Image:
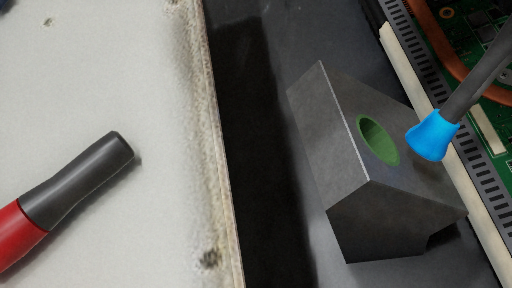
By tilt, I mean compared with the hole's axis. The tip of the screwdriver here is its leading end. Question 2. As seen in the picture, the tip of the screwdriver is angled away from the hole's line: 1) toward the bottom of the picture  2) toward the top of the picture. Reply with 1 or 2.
1
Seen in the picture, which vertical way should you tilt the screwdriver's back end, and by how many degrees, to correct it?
Down, 15°
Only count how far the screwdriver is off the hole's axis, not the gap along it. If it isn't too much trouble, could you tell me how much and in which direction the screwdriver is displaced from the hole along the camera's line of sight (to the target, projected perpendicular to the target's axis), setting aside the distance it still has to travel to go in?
4 mm away from the camera
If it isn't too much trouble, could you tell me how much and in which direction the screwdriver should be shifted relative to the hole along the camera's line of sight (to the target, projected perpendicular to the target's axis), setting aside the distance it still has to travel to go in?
4 mm toward the camera
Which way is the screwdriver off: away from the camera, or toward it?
away
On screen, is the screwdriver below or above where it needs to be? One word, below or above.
below
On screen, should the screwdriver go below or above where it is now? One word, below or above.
above
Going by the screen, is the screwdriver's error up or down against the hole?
The error is down on the screen.
